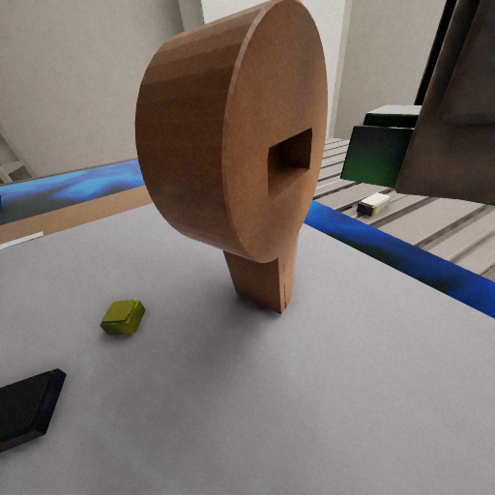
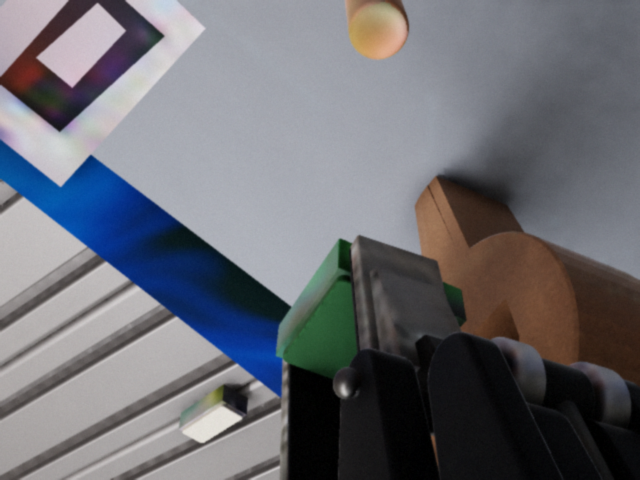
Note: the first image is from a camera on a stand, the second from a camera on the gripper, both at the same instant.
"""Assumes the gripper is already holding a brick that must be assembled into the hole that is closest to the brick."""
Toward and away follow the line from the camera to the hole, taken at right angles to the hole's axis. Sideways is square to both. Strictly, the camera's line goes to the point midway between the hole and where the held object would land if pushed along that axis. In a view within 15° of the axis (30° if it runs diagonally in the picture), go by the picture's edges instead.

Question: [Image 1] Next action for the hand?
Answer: Tilt the brick's back end 4° toward the top of the picture, pivoting on its leading end. Roll it 2° anticlockwise, as seen from its back end. Move the brick 6.9 mm toward the bottom of the picture and 10.0 mm further from the camera. Then push it straight in.
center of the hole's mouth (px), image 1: [293, 161]
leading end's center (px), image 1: [363, 136]
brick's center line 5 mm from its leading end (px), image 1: [386, 138]
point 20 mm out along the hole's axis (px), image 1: [356, 165]
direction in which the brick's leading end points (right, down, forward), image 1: [-0.83, -0.33, 0.46]
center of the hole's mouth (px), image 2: [472, 363]
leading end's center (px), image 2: [426, 349]
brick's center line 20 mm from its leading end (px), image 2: [351, 320]
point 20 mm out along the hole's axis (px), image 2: [407, 343]
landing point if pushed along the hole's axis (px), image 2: [499, 372]
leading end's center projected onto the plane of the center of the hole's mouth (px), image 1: [282, 136]
